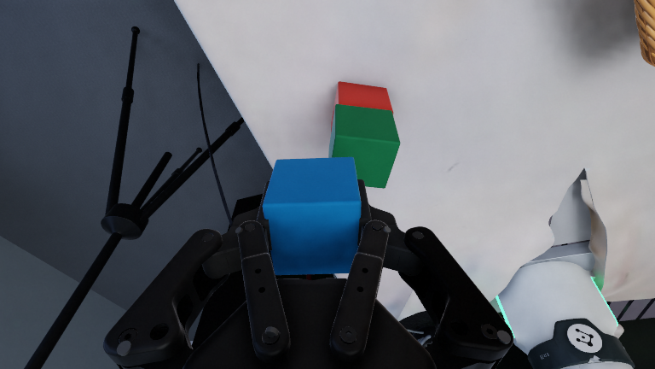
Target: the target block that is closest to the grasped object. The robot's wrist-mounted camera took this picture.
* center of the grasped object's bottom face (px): (316, 191)
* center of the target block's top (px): (362, 164)
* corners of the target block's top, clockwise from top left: (335, 136), (401, 142), (385, 189), (327, 184)
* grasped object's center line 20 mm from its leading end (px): (316, 209)
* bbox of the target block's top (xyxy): [327, 136, 401, 189]
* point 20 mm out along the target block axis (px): (364, 181)
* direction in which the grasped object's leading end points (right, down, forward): [0.00, -0.53, 0.85]
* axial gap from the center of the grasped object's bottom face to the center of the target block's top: 0.0449 m
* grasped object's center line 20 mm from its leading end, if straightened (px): (315, 213)
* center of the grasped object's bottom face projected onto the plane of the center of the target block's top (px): (318, 150)
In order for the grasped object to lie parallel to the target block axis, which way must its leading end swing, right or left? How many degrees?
right, 1.2 degrees
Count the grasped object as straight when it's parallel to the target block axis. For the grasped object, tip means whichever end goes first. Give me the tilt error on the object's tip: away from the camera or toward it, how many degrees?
Away from the camera, 10.7°
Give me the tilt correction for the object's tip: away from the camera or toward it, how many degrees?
Toward the camera, 10.7°
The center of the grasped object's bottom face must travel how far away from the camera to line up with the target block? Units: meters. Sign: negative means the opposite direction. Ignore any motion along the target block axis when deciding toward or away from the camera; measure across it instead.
0.0159
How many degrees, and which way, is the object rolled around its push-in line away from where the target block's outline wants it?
9.0° counterclockwise.
